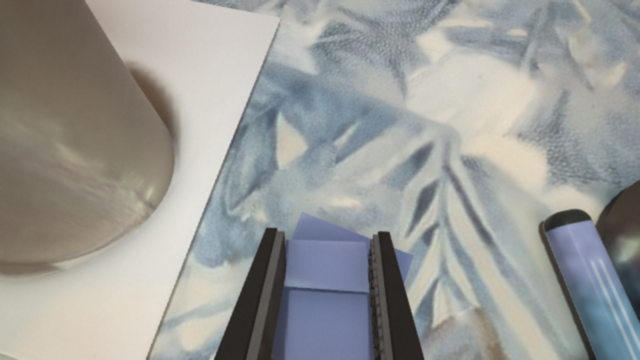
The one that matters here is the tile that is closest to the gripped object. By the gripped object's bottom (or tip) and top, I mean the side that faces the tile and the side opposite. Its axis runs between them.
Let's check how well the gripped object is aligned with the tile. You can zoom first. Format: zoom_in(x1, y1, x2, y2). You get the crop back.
zoom_in(120, 50, 430, 360)
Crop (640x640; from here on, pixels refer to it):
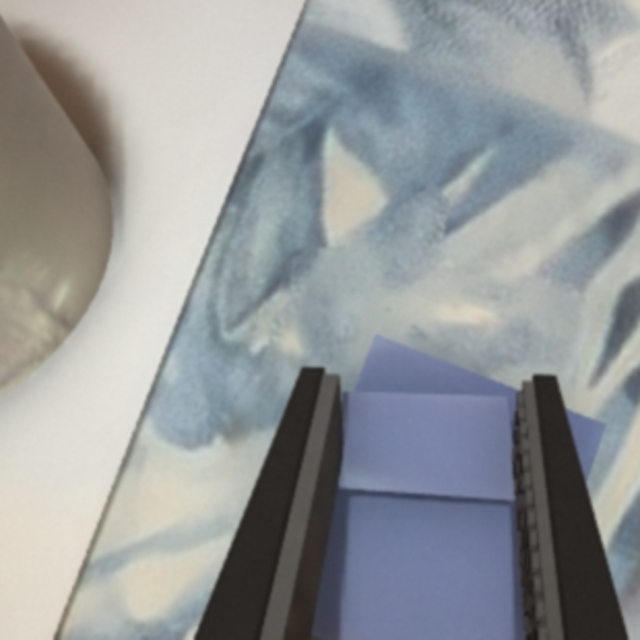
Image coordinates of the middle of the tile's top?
(442, 511)
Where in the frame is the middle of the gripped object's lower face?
(429, 446)
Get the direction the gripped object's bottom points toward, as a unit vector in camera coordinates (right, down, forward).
[0.04, 0.33, 0.94]
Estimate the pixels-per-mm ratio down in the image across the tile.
4.9
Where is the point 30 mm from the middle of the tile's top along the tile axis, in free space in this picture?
(440, 500)
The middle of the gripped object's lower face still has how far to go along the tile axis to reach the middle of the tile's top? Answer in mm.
Can't tell exactly from nearly end-on: about 1 to 20 mm. A side view would settle it.
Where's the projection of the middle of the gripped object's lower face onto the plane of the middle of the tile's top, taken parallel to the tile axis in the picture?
(430, 452)
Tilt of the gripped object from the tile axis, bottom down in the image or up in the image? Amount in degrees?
Unclear from this view: probably between 20° up and 14° down. I'd look again from closer, or from another side.
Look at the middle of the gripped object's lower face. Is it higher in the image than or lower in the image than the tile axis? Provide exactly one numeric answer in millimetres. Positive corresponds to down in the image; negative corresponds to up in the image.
-12.3
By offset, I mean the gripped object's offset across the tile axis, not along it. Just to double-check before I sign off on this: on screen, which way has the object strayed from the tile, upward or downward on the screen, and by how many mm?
Upward, 12.3 mm
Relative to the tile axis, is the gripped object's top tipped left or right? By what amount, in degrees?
Unclear from this view: somewhere between 27° left and 8° right. I'd look again from closer, or from another side.
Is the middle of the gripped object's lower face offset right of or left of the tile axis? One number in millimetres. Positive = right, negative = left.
-2.5
